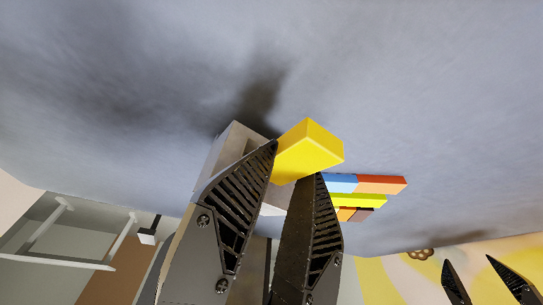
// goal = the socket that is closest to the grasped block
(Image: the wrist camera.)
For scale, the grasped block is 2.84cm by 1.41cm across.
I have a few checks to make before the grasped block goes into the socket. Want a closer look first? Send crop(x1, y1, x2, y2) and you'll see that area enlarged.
crop(180, 80, 350, 250)
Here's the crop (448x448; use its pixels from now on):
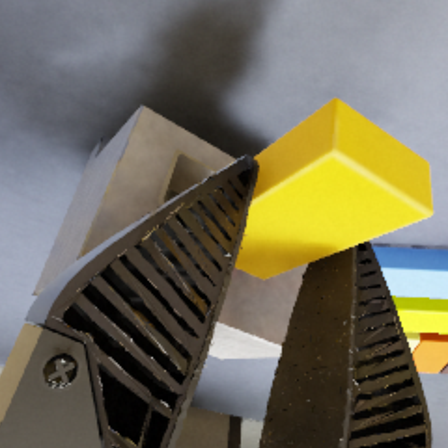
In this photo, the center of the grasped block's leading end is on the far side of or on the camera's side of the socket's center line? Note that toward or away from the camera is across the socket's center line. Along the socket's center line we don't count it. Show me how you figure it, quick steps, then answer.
Leading end at (228, 242), socket at (214, 199)
Gap along the axis ≈ 13.2 mm
Pushed straight in, it lands at (205, 251)
Its miss has a component of 30.5 px towards the camera
Scale that way ≈ 2.54 px/mm
Offset = 30.5 / 2.54 = 12.0 mm
=> camera's side
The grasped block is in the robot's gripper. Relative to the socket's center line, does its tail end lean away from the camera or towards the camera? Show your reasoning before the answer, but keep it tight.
If it were straight, the grasped block would be seen about 36° from end-on
It's seen about 38° from end-on
Its tail end leans 38 - 36 = 2° away from the camera, so its leading end points towards the camera
=> away
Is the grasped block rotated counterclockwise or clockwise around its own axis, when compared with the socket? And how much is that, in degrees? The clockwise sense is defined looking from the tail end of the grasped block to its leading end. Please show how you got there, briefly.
Across its leading end, its midline runs from (187, 222) to (267, 259)
Matched to the socket, that would run from (187, 222) to (267, 259)
So it's rolled about 0°
=> 0°
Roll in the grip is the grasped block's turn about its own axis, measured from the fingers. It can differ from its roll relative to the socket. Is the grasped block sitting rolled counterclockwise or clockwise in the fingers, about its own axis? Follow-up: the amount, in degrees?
counterclockwise, 1°
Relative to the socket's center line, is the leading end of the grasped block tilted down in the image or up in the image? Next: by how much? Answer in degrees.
down, 4°
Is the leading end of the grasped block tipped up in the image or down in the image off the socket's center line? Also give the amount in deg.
down, 4°
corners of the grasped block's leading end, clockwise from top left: (192, 201), (270, 239), (264, 281), (180, 244)
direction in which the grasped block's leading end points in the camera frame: [-0.56, 0.38, 0.74]
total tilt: 4°
